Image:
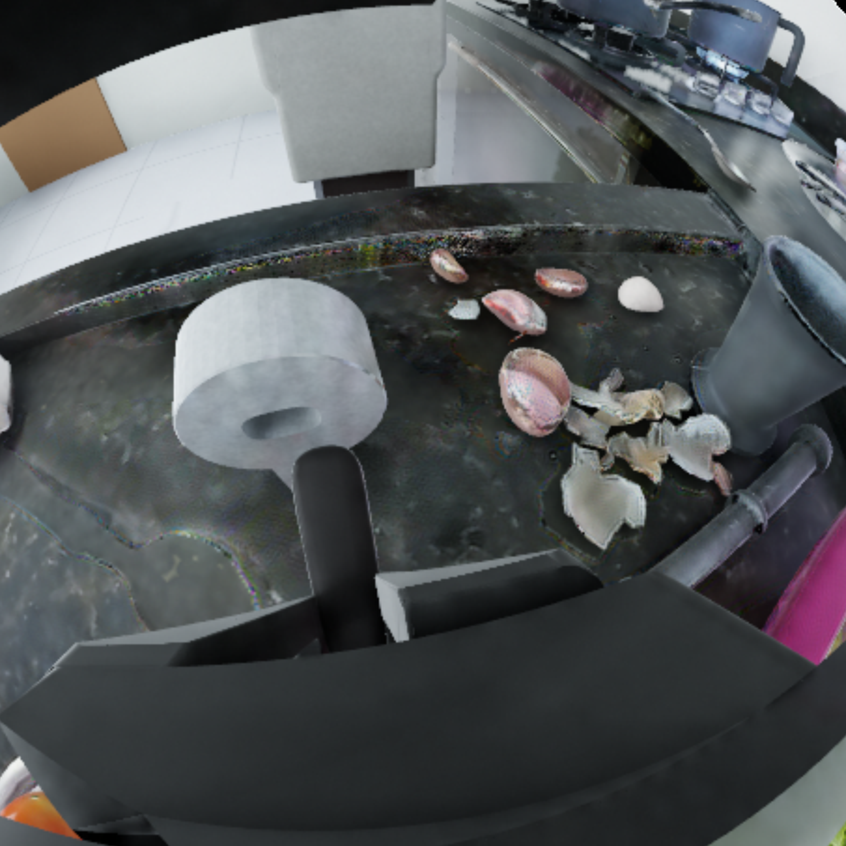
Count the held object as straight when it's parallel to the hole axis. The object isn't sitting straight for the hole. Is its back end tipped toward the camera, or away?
Away

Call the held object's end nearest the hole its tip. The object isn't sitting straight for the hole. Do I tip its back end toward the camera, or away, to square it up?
Toward

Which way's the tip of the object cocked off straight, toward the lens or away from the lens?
Toward

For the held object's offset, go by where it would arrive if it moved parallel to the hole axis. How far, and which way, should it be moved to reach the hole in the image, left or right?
9.8 mm left

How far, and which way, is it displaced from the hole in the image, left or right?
9.8 mm right

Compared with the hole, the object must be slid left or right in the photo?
Left

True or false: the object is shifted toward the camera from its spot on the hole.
False

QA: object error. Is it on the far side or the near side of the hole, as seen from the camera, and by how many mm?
Far side, 1.9 mm
